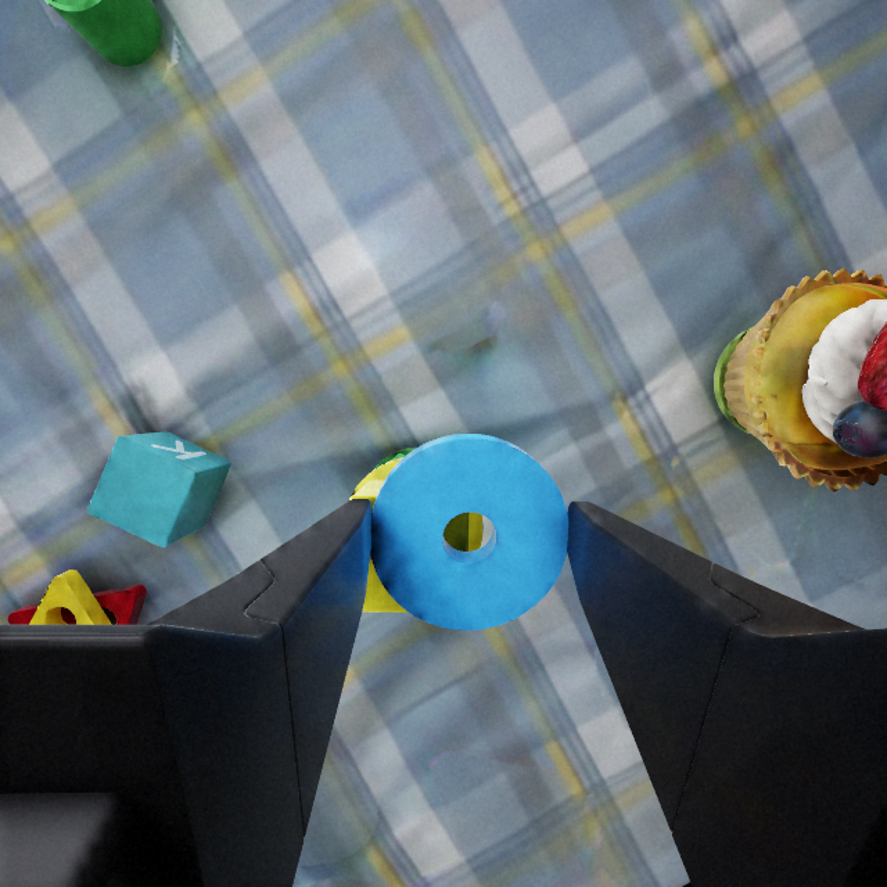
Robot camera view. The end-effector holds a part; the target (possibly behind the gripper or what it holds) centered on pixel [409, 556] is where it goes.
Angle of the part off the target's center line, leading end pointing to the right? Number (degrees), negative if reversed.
-3.2
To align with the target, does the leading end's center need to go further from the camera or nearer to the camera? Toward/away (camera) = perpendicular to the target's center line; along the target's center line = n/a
further
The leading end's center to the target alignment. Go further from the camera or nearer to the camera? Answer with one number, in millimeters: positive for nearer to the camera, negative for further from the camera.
-11.3
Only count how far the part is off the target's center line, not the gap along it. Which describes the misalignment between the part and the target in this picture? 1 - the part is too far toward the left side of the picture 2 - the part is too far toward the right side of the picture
2
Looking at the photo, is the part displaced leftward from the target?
No
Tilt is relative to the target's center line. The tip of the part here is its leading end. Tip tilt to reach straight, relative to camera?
5.6° away from the camera.
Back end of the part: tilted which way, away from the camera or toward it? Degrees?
Away from the camera, 5.6°
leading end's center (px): (467, 526)
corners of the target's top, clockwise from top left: (349, 495), (471, 500), (467, 616), (347, 612)
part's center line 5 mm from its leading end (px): (468, 534)
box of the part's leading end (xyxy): [372, 433, 560, 613]
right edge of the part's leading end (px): (560, 534)
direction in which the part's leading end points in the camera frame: [-0.03, -0.18, 0.98]
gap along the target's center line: 8.7 mm
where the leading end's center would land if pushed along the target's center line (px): (465, 518)
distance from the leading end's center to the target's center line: 17.4 mm
